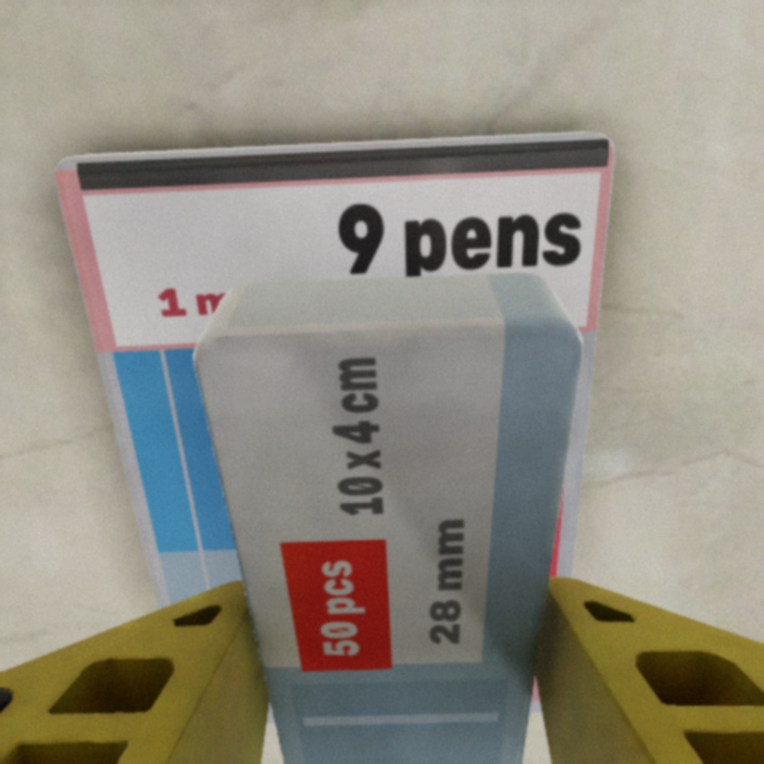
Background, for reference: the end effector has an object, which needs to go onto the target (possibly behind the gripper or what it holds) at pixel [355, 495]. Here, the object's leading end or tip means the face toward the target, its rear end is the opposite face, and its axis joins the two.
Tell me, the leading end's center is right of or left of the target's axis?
right

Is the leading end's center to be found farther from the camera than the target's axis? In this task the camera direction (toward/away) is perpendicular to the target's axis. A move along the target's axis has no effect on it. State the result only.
no

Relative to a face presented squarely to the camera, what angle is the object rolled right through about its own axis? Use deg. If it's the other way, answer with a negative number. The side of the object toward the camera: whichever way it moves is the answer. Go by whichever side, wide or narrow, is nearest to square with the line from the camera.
0

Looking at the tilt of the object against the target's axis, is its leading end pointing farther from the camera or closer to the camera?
closer

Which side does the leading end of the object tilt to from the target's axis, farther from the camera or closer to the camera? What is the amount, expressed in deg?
closer, 8°

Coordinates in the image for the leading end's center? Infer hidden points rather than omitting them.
(396, 581)

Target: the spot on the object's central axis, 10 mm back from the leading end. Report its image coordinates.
(398, 638)

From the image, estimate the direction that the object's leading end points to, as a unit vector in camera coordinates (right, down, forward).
[0.00, -0.52, 0.86]

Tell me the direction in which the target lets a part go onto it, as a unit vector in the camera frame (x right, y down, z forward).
[-0.01, -0.39, 0.92]

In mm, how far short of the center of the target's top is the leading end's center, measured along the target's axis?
36 mm

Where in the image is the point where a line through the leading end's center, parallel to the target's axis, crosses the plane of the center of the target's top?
(391, 461)
